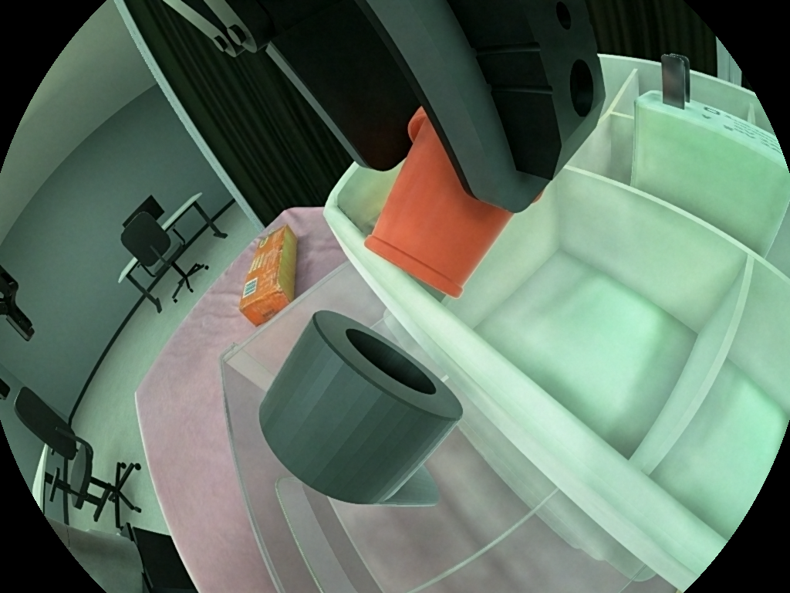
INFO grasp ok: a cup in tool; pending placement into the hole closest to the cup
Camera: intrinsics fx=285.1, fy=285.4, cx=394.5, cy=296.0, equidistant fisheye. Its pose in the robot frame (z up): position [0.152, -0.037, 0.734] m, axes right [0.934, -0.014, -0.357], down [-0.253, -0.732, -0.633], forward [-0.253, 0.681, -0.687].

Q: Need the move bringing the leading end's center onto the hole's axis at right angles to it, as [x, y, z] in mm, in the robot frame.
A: [2.0, 6.7, -15.4]

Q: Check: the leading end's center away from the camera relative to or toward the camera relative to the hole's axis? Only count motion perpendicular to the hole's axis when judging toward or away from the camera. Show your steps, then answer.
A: Leading end at (410, 272), hole at (391, 360)
Gap along the axis ≈ 19.6 mm
Pushed straight in, it lands at (354, 354)
Its miss has a component of 16.7 px toward the camera
Scale that way ≈ 1.1 px/mm
Offset = 16.7 / 1.1 = 15.2 mm
=> toward

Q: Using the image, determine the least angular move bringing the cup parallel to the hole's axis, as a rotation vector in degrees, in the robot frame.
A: [-4, 5, 0]

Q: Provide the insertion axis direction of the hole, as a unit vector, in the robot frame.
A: [-0.74, -0.57, -0.34]

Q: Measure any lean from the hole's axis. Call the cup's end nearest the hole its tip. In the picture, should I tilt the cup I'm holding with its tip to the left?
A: Yes

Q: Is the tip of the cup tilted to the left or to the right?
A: The tip is tilted to the right.

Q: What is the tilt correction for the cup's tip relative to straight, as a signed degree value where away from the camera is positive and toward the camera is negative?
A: -6°

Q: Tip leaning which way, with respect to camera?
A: Away from the camera.

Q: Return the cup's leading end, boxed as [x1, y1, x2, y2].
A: [362, 245, 458, 300]

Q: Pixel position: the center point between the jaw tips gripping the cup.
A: (441, 125)

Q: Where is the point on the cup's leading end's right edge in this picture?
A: (457, 300)

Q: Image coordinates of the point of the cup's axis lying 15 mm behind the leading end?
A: (448, 206)

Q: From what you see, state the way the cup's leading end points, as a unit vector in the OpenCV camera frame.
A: [-0.49, 0.86, 0.13]

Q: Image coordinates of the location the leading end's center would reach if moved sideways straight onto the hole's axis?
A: (436, 295)

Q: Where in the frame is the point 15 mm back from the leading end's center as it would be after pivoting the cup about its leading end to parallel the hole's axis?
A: (452, 210)
